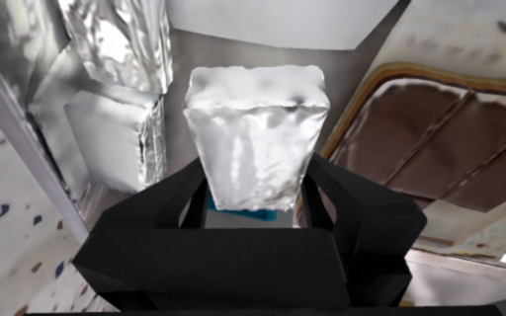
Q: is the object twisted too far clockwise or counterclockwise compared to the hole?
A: counterclockwise
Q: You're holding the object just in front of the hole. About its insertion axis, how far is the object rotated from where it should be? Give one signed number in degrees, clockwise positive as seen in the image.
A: -7°
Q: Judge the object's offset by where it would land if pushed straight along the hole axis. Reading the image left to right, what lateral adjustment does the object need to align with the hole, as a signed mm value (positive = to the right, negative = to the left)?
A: -11 mm
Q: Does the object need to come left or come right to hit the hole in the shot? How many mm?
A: Left, 11 mm
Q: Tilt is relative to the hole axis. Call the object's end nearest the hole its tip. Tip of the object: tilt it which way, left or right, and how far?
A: 8° to the left
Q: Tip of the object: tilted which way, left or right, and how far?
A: 8° to the right
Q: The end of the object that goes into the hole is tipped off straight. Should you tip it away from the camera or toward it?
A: toward
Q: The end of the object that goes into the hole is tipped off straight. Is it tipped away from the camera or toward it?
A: away
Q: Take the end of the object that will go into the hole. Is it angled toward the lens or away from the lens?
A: Away from the lens
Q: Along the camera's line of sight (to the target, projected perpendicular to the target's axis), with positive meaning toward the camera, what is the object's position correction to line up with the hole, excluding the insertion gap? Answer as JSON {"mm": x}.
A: {"mm": -10}
